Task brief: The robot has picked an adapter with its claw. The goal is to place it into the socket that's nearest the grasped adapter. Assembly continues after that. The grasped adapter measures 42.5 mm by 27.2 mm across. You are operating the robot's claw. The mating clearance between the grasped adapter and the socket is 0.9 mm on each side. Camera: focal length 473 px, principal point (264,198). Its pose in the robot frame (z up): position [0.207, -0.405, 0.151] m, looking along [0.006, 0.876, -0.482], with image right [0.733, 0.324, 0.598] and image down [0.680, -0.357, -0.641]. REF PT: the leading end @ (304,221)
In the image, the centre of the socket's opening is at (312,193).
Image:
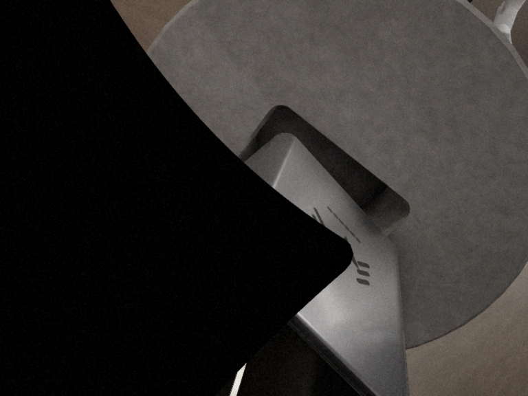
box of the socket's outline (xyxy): [217, 98, 416, 276]
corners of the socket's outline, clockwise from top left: (278,98), (416,208), (342,276), (217,180)
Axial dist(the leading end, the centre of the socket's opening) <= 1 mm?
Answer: no
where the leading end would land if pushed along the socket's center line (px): (310,204)
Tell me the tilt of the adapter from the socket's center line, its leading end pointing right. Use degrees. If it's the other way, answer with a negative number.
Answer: -3
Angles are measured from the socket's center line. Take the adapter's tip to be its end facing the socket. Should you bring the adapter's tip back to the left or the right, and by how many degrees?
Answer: The right, 3°
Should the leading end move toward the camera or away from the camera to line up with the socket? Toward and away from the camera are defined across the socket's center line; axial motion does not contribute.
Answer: toward
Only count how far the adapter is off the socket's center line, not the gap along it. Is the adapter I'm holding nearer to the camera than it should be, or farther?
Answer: It's farther than it should be.
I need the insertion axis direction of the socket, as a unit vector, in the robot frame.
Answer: [-0.10, 1.00, 0.00]
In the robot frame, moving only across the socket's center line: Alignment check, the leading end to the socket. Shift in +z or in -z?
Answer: +z
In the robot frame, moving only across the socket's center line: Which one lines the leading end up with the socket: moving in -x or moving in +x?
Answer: -x
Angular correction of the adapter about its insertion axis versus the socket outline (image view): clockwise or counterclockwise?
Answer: counterclockwise
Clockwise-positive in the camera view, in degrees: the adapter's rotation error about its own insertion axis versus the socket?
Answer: 11°
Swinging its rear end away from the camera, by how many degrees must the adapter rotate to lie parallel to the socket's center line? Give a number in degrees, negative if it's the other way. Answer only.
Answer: 0
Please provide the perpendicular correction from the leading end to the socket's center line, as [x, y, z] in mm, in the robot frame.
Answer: [-1.7, -0.2, 2.7]
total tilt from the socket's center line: 3°
